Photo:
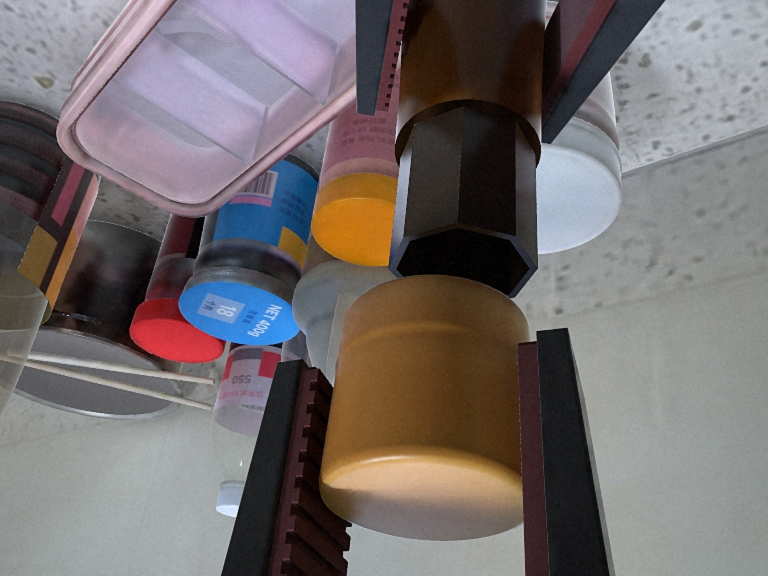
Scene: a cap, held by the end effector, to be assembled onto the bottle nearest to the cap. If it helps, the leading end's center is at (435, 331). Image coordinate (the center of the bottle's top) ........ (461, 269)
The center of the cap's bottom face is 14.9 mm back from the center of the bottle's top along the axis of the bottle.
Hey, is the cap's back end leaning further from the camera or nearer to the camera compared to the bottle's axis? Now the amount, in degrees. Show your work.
If it were straight, the cap would be seen about 61° from end-on
It's seen about 55° from end-on
Its back end leans 61 - 55 = 6° nearer to the camera, so its leading end points further from the camera
Answer: Nearer, 6 degrees
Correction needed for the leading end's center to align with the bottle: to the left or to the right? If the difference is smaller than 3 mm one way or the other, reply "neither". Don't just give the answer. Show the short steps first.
Leading end at (435, 331), bottle at (461, 269)
Gap along the axis ≈ 14.9 mm
Pushed straight on, it lands at (439, 262)
Its miss has a component of 22.2 px to the left
Scale that way ≈ 5.27 px/mm
Offset = 22.2 / 5.27 = 4.2 mm
Answer: Right
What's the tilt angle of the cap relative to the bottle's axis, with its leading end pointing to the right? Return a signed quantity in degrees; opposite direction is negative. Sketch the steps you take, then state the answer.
Leading end at (435, 331)
30 mm back along its center line: (427, 491)
If it were straight, that would be at (424, 497)
The difference has a component of 3.3 px to the right
At about 6.45 px/mm, that's 3.3 / 6.45 = 0.5 mm
Its back end leans asin(0.5 / 30) = 1° that way, so its leading end points to the left
Answer: -1
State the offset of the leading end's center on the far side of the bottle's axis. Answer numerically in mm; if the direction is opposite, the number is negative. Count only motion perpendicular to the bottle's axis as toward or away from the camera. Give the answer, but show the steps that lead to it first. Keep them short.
Leading end at (435, 331), bottle at (461, 269)
Gap along the axis ≈ 14.9 mm
Pushed straight on, it lands at (439, 262)
Its miss has a component of 5.6 px nearer to the camera
Scale that way ≈ 2.97 px/mm
Offset = 5.6 / 2.97 = 1.9 mm
Answer: -1.9
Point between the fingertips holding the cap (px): (431, 395)
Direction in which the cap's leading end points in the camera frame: [0.08, -0.79, 0.61]
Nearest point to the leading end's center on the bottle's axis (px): (458, 338)
